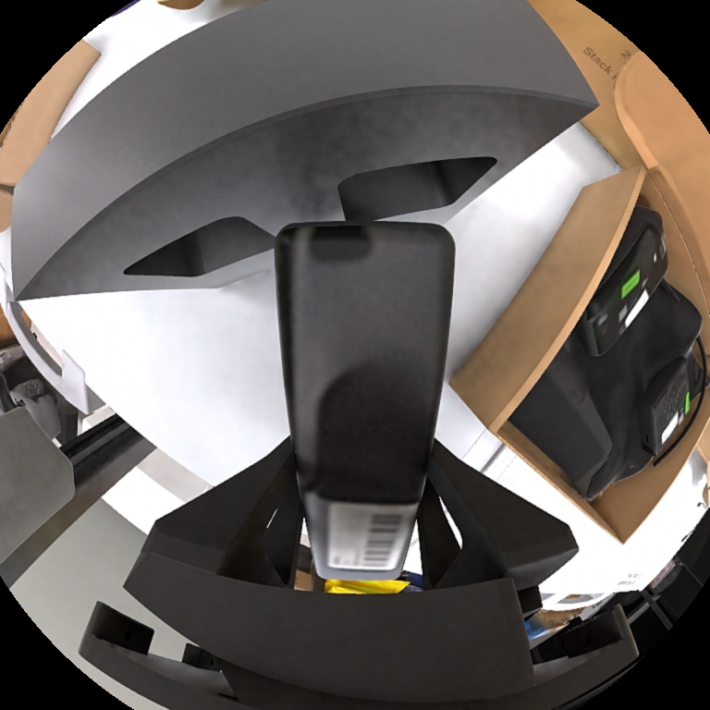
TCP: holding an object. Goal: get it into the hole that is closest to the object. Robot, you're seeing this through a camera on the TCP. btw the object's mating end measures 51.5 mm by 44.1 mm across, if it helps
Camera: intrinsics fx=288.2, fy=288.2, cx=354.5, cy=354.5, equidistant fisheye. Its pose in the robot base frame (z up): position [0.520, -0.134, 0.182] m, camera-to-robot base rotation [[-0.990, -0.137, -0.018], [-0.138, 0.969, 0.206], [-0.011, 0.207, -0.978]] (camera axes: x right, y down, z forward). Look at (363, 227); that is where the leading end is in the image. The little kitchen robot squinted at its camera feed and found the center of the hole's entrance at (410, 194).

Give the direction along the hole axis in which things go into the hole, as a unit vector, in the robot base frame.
[0.38, -0.93, 0.00]

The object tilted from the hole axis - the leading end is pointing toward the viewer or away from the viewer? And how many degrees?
6.6° toward

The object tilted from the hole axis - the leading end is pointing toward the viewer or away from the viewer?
Toward

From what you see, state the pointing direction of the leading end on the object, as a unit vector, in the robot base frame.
[0.14, -0.98, 0.16]

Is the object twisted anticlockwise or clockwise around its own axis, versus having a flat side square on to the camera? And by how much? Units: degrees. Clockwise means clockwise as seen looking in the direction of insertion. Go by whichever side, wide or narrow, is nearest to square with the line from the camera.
0.1° clockwise

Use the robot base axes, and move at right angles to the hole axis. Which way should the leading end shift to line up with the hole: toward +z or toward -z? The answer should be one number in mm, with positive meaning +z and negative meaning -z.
-11.7

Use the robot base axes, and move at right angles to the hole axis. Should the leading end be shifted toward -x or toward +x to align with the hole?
-x

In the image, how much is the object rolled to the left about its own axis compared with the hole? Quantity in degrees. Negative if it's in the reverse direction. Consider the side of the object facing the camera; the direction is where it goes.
1.2

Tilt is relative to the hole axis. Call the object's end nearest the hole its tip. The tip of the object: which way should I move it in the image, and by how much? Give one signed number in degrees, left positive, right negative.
15.1°

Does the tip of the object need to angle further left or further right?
Further left

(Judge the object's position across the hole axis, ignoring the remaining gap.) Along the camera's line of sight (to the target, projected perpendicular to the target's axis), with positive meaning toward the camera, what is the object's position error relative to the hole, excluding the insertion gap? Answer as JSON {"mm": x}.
{"mm": 15.1}

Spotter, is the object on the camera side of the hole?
Yes

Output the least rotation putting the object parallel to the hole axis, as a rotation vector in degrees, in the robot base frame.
[8, 3, 14]

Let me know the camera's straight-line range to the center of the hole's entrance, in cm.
10.7 cm

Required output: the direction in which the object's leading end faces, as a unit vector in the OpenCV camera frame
[-0.01, -0.93, -0.36]

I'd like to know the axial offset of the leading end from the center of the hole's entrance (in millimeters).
11.0

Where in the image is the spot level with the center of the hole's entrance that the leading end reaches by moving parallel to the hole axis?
(354, 194)

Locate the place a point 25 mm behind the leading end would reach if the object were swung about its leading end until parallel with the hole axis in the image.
(383, 306)
